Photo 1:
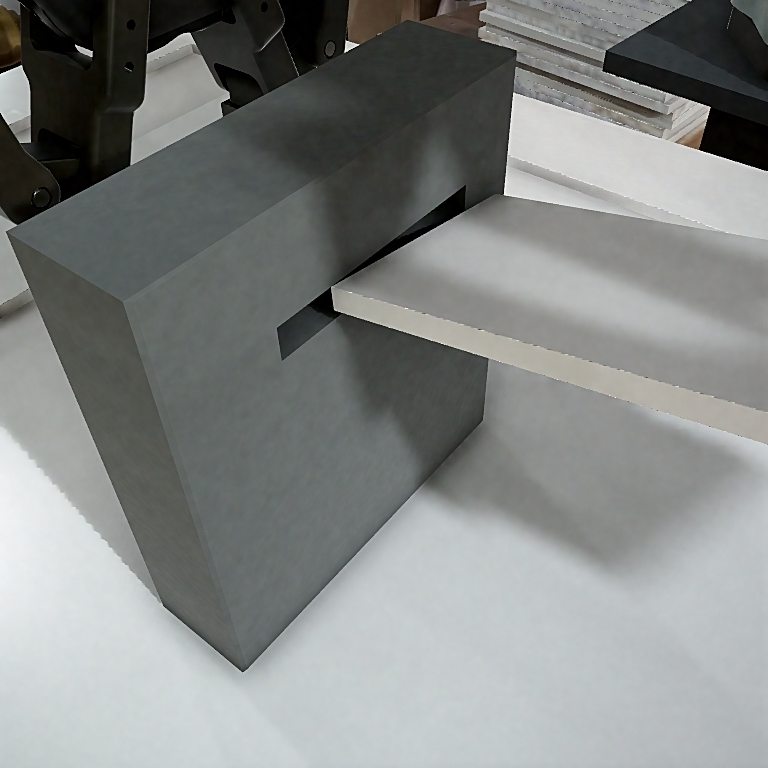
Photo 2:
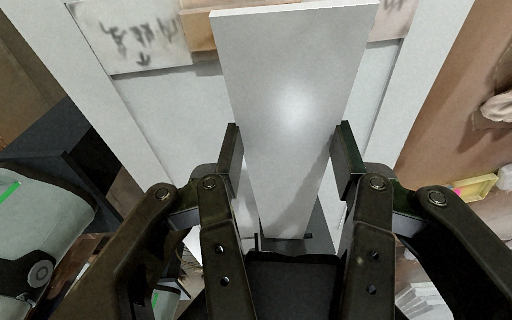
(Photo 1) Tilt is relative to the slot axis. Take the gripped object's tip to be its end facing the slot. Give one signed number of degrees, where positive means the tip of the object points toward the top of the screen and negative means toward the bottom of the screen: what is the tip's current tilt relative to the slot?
-8

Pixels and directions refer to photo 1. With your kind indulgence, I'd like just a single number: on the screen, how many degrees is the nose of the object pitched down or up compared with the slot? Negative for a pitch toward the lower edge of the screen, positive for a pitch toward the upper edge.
-8°

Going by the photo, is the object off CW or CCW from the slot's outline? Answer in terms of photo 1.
It's off 8° CW.

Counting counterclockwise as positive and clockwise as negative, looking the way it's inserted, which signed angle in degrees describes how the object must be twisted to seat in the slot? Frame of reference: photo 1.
8°

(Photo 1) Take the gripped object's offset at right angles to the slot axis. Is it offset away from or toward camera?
Away

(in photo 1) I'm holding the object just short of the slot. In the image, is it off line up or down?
up

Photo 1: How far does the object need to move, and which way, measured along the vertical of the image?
7 mm toward the bottom

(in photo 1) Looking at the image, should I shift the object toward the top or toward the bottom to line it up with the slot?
Shift it toward the bottom of the image.

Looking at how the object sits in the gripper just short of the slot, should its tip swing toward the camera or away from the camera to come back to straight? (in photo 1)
Its tip should swing 7° toward the camera.
